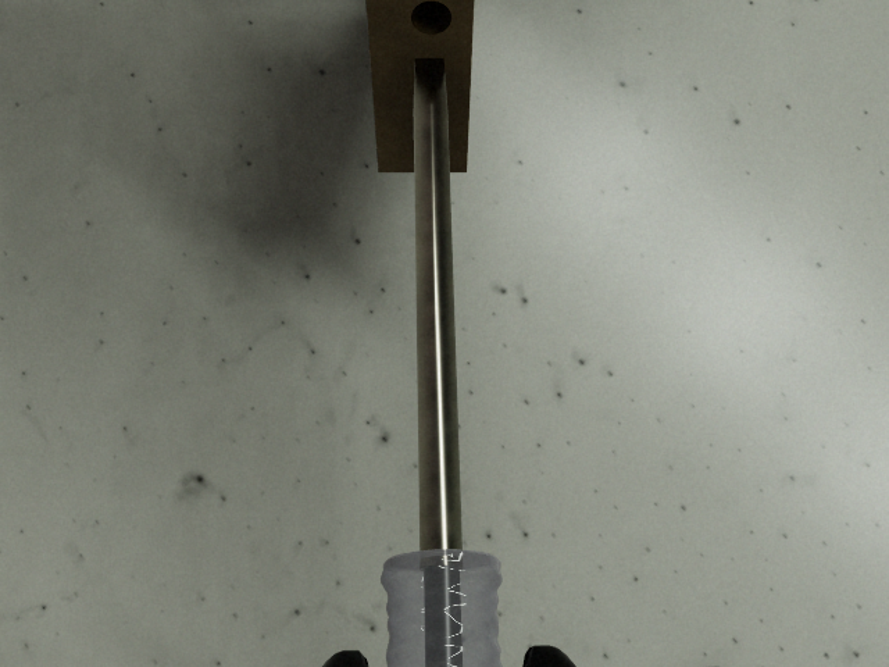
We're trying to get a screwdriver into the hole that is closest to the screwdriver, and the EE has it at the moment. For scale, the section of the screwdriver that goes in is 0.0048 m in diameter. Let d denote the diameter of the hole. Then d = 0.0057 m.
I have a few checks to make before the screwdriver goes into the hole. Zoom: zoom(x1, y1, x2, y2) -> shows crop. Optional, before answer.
zoom(270, 0, 580, 310)
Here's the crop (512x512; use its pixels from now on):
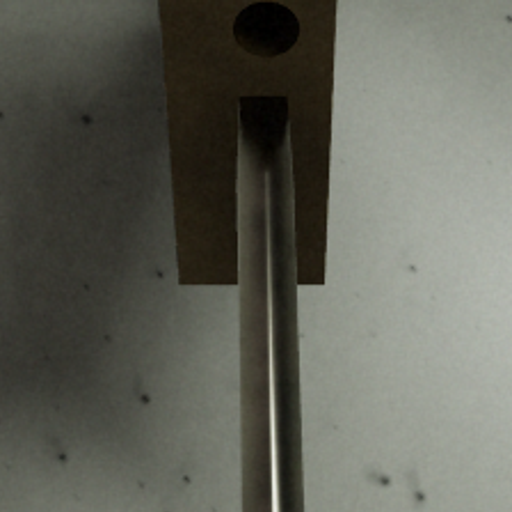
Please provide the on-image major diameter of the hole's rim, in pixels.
67
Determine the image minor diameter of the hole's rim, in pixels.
55
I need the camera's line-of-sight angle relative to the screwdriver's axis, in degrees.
49
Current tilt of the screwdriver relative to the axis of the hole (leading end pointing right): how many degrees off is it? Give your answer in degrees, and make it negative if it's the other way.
-1
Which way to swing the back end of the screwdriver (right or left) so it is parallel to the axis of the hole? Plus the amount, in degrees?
1° left
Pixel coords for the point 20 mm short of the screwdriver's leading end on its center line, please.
[267, 291]
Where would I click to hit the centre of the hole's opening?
[266, 29]
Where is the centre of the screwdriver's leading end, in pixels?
[263, 98]
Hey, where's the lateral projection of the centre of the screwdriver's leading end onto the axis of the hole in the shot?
[266, 48]
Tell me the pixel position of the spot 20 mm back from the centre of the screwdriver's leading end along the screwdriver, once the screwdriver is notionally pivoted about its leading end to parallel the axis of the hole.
[262, 269]
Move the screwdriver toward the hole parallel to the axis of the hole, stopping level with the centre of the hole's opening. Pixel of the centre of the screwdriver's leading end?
[263, 80]
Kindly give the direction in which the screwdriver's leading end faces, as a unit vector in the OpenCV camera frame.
[-0.03, -0.91, 0.42]
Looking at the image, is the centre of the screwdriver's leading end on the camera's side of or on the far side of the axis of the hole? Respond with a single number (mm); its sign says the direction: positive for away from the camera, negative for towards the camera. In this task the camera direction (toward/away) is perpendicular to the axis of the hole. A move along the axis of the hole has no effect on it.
+5
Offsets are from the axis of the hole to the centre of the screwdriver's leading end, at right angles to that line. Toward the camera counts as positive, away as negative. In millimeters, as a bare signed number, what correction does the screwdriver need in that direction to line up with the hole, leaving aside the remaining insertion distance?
5
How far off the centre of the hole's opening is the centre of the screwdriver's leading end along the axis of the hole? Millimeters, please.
2 mm
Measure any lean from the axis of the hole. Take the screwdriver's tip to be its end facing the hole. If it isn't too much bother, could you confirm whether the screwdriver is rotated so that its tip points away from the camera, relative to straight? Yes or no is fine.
No
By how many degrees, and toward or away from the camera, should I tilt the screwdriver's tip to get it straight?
8 degrees, away from the camera.
